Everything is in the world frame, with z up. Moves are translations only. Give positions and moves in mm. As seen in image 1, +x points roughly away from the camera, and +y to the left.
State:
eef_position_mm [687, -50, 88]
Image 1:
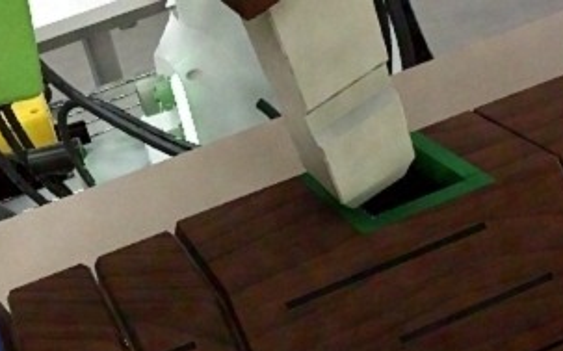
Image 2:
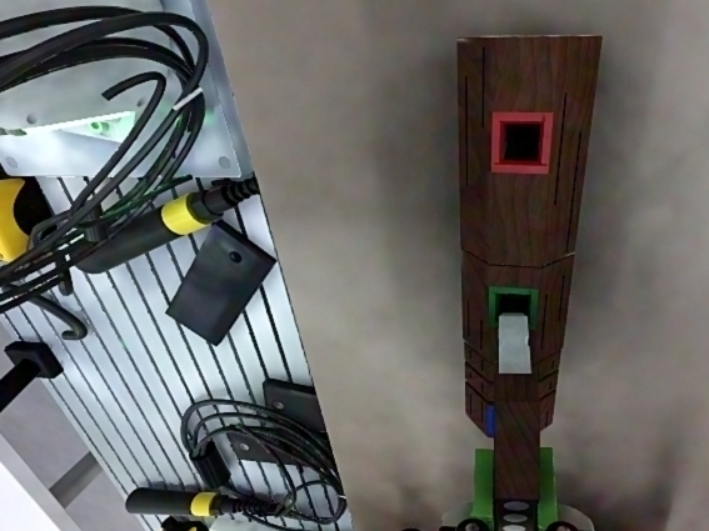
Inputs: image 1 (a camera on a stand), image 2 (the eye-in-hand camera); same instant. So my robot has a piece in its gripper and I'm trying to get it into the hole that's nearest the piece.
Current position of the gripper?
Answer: [687, -50, 88]

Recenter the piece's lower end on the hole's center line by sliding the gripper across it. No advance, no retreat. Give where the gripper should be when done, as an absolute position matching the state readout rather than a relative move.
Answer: [689, -54, 88]

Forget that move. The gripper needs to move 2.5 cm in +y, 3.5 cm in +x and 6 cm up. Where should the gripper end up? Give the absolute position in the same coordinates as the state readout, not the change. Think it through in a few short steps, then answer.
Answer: Now at [687, -50, 88]
Move by [35, 25, 60]
x: 687 + 35 = 722
y: -50 + 25 = -25
z: 88 + 60 = 148
Answer: [722, -25, 148]
